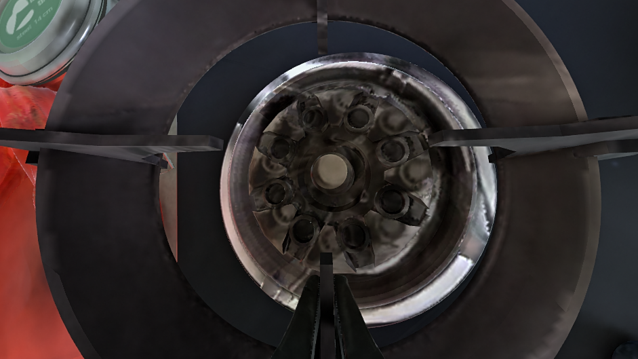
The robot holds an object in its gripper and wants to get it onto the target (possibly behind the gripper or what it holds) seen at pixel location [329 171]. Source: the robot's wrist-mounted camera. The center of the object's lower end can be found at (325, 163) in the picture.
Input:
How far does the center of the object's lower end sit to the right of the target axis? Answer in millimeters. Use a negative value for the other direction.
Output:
0.7
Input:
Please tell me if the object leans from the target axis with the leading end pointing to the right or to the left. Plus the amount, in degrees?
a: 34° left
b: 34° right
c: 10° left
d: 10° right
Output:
c
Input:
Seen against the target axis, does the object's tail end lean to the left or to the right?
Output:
right
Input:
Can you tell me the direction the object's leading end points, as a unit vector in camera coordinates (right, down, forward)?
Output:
[0.03, 0.21, 0.98]
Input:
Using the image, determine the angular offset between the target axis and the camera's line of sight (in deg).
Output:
13°
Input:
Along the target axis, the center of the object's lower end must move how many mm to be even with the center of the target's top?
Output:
Unclear when looking along the axis: roughly 18 to 34 mm. A look from the side would help.
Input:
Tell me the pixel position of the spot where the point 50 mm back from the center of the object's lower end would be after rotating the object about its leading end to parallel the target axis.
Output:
(302, 139)
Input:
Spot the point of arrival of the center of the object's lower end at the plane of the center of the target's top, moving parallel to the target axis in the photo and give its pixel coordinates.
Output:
(330, 168)
